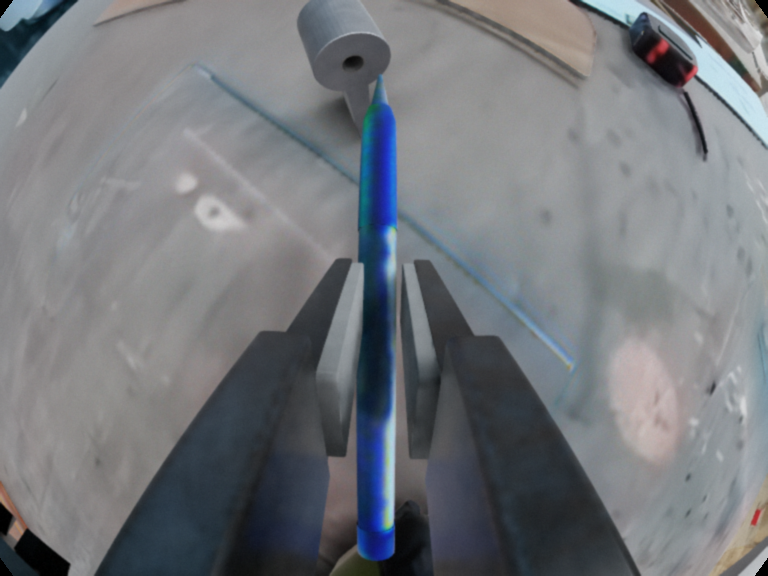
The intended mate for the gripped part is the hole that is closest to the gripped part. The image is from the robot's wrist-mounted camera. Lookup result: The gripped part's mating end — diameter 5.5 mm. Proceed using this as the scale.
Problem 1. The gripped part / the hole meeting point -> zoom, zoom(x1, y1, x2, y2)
zoom(290, 40, 430, 180)
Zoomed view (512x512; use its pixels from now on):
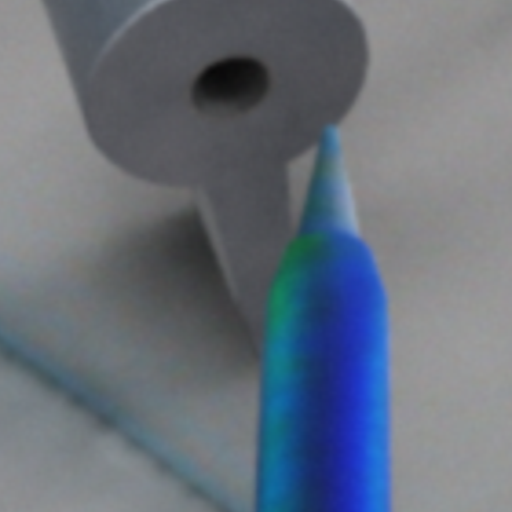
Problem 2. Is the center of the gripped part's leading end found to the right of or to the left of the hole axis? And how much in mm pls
Right, 7.2 mm
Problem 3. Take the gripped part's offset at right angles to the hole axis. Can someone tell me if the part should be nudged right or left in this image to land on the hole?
It should be nudged left.
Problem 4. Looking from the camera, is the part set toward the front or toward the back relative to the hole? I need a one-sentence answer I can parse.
It is set toward the back.
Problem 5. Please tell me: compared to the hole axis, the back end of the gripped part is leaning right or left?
Left
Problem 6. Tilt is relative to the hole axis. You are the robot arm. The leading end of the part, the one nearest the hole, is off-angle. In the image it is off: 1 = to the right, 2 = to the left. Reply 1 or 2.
1
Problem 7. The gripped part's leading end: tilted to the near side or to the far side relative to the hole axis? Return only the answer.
Far side
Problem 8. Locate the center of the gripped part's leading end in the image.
[329, 130]
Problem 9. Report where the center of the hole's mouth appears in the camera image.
[230, 87]
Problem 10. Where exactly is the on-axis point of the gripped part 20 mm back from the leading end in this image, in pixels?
[327, 272]
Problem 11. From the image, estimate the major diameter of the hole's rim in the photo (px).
82 px
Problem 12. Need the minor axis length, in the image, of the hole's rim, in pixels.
56 px
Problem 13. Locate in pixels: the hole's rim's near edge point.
[216, 62]
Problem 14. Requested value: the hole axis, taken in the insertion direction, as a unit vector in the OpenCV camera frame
[-0.32, -0.94, 0.14]
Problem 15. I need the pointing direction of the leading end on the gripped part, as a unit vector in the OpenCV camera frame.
[0.01, -0.99, 0.15]
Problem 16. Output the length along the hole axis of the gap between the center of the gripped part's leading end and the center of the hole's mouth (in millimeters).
8.3 mm
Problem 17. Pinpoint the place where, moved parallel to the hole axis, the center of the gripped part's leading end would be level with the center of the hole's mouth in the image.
[304, 83]
